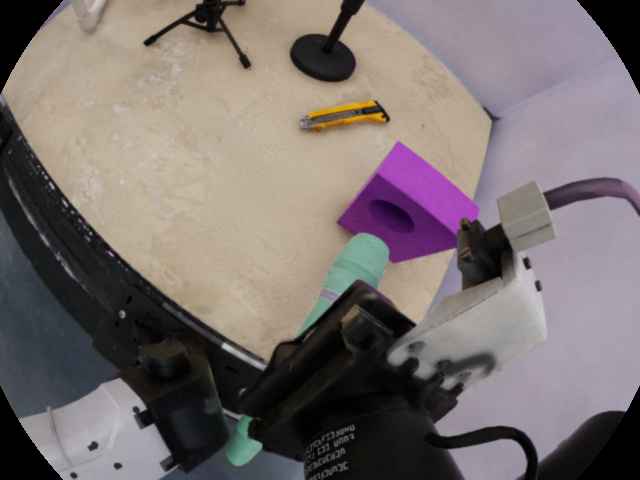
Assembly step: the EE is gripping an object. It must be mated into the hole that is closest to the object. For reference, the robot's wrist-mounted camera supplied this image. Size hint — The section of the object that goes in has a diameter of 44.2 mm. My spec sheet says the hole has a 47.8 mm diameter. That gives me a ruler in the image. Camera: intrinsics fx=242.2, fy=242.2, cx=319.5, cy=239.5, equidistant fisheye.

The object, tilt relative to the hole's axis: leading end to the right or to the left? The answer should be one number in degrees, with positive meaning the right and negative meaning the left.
-2
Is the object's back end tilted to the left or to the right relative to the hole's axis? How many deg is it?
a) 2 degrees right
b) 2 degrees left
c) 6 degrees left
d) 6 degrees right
a
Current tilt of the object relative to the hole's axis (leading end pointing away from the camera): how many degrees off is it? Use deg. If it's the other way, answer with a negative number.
7
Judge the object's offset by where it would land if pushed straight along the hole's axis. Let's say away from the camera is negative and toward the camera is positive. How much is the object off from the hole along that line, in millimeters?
-14.8 mm
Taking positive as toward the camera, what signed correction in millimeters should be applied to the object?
+14.8 mm
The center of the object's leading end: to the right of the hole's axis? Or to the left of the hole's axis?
left
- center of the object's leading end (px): (373, 243)
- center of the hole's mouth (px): (390, 217)
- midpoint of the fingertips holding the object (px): (305, 350)
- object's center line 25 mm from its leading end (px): (360, 265)
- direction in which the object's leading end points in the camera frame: [0.52, -0.78, 0.36]
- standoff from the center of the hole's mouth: 24.6 mm
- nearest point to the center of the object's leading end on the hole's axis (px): (377, 239)
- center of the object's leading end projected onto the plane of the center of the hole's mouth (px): (385, 222)
